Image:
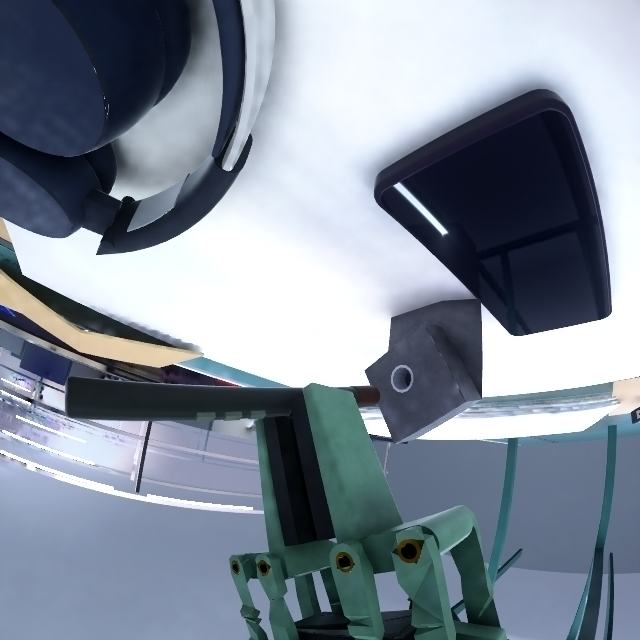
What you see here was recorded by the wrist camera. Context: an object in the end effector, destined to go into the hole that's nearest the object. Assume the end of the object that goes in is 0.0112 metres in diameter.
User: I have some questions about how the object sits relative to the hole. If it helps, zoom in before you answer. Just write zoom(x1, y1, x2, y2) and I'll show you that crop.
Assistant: zoom(340, 350, 440, 450)
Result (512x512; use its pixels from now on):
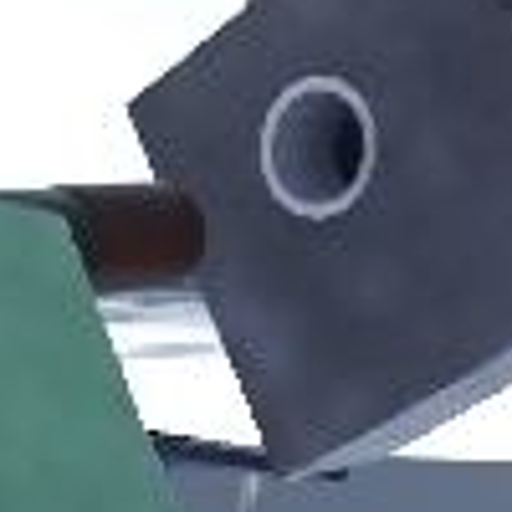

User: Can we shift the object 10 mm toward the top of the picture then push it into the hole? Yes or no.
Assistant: No. Tilt the object's tail end 10° away from the viewer, pivoting on its leading end. Then make that move, and push it straight in.
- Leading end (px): [164, 234]
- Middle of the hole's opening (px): [316, 147]
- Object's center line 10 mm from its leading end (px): [111, 239]
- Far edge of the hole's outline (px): [270, 147]
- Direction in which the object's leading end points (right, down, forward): [0.65, 0.15, 0.74]
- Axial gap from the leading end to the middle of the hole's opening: 27 mm
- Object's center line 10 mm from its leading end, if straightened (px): [97, 235]
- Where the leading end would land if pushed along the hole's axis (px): [319, 230]
